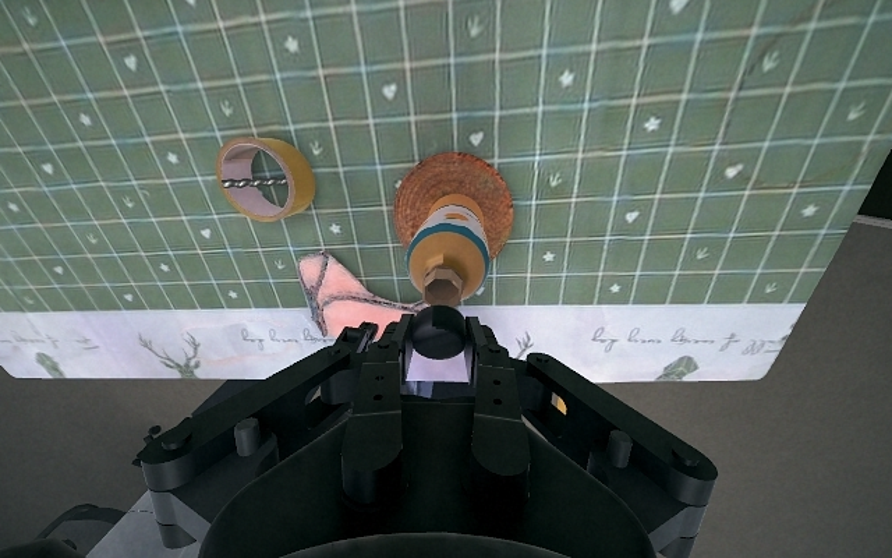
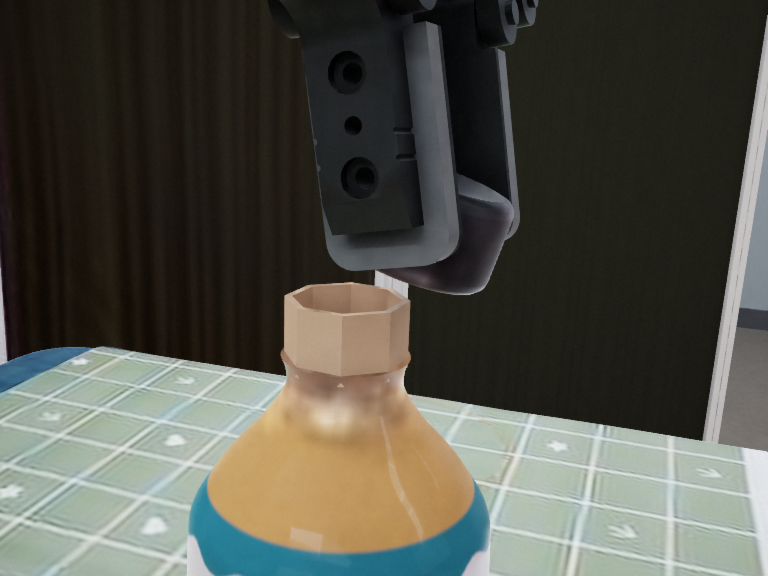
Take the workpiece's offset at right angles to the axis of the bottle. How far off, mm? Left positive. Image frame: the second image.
-12 mm

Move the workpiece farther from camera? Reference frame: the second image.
Yes

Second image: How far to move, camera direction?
5 mm away from the camera.

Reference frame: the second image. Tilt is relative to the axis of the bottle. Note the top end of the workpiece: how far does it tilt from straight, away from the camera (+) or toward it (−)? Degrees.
-2°

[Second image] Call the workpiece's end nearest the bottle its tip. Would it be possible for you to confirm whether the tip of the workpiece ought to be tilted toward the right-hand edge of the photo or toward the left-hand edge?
It ought to be tilted toward the right-hand edge.
